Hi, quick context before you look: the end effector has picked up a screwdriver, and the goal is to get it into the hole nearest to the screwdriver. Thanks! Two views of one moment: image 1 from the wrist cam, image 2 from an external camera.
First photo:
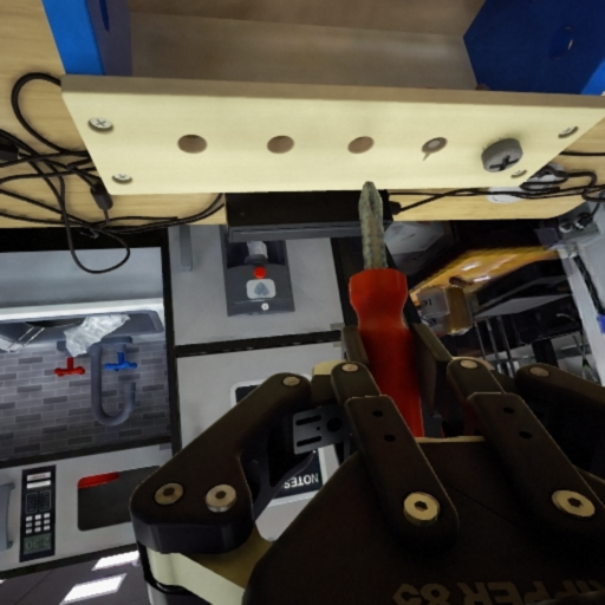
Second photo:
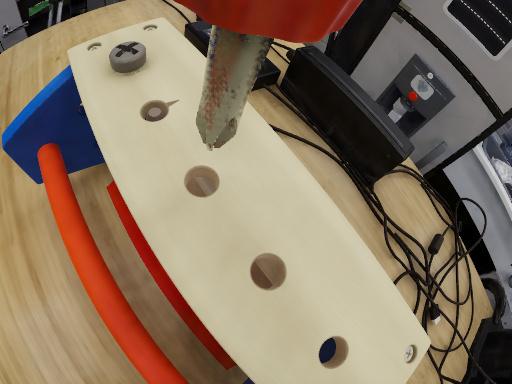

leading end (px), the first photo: (368, 183)
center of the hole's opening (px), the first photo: (361, 145)
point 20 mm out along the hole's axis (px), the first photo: (368, 180)
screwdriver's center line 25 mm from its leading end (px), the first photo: (372, 227)
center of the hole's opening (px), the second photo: (201, 180)
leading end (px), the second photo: (211, 144)
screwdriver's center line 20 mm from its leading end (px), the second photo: (221, 108)
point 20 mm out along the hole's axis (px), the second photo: (205, 150)
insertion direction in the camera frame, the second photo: [-0.24, 0.40, 0.88]
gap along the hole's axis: 19 mm
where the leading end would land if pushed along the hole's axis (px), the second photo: (207, 173)
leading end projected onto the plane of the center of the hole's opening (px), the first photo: (361, 149)

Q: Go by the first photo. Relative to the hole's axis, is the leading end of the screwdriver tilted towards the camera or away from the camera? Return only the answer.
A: away

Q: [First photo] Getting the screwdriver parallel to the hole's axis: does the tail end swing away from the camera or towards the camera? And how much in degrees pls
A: away, 8°

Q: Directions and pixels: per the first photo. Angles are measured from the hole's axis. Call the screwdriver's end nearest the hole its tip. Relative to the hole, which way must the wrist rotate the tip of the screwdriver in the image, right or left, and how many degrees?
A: Left, 5 degrees

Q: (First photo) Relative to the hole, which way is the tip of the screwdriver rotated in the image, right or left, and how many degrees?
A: Right, 5 degrees

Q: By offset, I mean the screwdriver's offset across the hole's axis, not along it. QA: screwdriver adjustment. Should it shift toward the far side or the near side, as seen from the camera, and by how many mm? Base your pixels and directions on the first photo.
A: Near side, 4 mm

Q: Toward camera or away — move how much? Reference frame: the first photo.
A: 4 mm toward the camera.

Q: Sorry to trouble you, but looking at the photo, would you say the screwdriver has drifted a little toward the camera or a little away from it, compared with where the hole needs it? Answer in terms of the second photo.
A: away

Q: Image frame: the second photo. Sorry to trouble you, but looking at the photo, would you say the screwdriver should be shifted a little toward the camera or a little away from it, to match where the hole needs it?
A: toward

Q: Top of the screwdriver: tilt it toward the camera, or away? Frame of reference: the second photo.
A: Away
